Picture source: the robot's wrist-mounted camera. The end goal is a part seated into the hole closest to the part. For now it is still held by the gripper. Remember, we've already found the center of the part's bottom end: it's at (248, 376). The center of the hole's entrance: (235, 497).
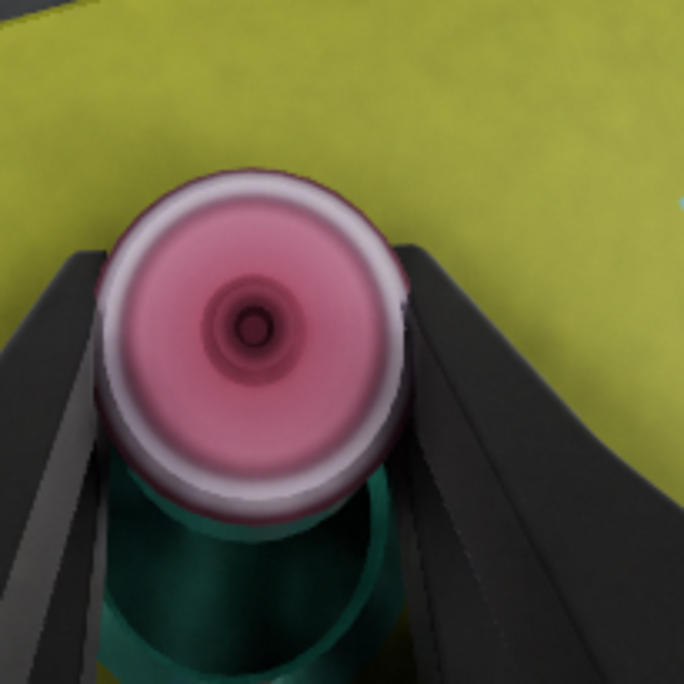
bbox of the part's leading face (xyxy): [104, 230, 392, 541]
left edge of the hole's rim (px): (81, 497)
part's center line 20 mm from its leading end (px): (254, 329)
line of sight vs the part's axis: 9°
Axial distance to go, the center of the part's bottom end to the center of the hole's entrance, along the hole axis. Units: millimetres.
Can't tell exactly from nearly end-on: probably 0 to 4 mm. A side view would help.
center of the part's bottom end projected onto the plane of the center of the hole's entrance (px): (247, 380)
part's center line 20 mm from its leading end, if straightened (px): (257, 335)
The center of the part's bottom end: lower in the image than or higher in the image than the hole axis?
higher
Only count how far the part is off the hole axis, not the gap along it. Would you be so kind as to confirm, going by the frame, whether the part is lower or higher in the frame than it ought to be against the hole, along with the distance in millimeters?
Higher, 9.4 mm
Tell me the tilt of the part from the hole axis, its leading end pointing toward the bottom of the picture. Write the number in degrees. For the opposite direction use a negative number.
1
